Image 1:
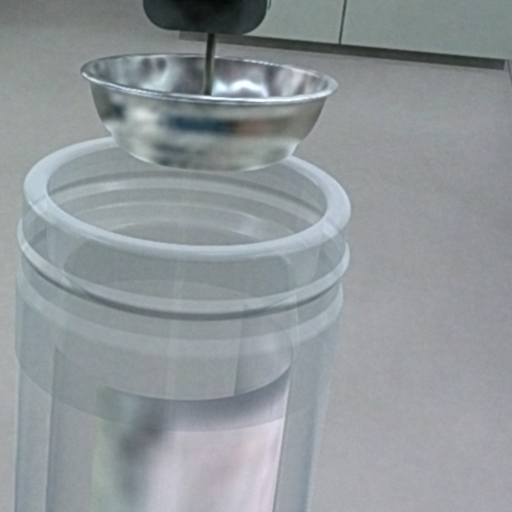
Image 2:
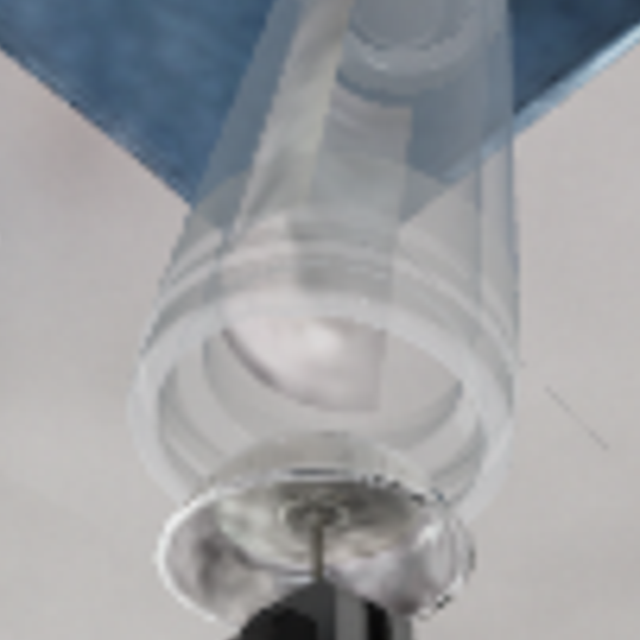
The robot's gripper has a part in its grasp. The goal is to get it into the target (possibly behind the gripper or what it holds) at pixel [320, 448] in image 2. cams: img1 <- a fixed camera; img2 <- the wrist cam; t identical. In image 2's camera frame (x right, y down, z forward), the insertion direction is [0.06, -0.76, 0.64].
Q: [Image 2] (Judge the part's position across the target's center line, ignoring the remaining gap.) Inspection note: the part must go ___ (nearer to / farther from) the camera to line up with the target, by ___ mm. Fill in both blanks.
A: Nearer to, 3.2 mm
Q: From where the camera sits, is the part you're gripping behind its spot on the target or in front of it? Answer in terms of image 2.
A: Behind
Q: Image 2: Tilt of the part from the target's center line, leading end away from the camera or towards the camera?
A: towards
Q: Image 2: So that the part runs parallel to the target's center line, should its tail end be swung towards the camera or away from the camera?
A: towards
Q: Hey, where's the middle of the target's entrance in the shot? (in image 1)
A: (186, 186)
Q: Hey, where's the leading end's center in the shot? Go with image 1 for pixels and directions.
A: (202, 153)
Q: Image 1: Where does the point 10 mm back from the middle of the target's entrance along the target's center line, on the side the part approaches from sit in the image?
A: (190, 136)
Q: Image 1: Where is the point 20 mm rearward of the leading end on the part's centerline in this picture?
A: (211, 45)
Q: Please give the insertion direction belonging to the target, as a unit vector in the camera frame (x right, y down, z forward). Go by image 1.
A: [-0.04, 0.87, 0.49]
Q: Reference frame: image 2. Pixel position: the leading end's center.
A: (317, 489)
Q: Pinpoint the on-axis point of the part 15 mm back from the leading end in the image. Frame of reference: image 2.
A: (317, 569)
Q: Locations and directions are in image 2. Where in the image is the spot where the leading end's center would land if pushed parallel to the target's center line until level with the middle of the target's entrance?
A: (321, 461)
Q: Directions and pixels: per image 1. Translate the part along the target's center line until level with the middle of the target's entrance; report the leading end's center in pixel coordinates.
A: (199, 183)
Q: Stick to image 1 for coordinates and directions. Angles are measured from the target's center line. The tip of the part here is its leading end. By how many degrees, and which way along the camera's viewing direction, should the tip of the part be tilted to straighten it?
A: 7.3° away from the camera
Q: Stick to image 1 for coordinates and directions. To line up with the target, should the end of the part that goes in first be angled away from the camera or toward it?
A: away
